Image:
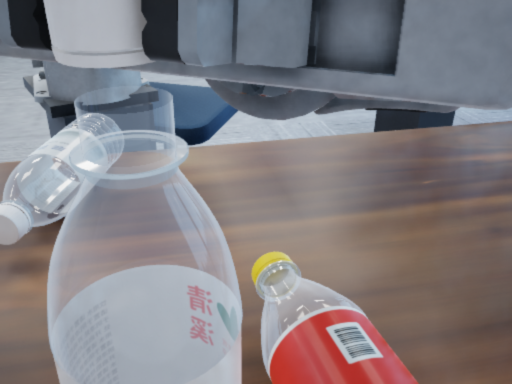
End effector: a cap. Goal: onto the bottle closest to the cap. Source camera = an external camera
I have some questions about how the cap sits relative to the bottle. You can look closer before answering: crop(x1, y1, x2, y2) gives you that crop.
crop(0, 0, 300, 300)
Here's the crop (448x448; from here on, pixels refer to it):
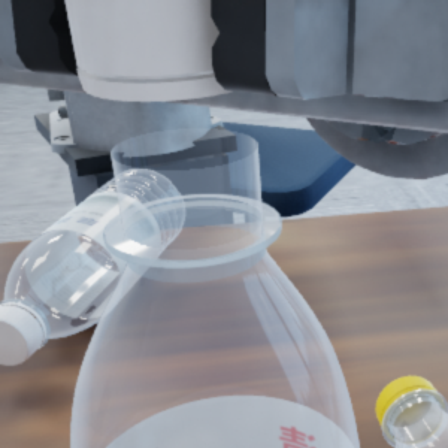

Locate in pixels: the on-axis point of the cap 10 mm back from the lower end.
[166, 19]

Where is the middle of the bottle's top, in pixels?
[194, 221]

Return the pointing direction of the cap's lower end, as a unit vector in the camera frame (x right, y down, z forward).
[0.02, 0.88, 0.48]

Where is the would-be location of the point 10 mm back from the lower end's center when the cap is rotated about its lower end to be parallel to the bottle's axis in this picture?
[168, 18]

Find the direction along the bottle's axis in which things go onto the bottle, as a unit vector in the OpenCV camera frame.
[-0.01, 0.89, 0.46]

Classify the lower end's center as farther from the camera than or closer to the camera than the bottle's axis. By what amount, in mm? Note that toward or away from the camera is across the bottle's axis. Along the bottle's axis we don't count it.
0 mm

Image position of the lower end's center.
[175, 79]

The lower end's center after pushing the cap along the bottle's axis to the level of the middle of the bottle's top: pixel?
[192, 220]

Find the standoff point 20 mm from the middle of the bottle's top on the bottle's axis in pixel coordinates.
[183, 117]
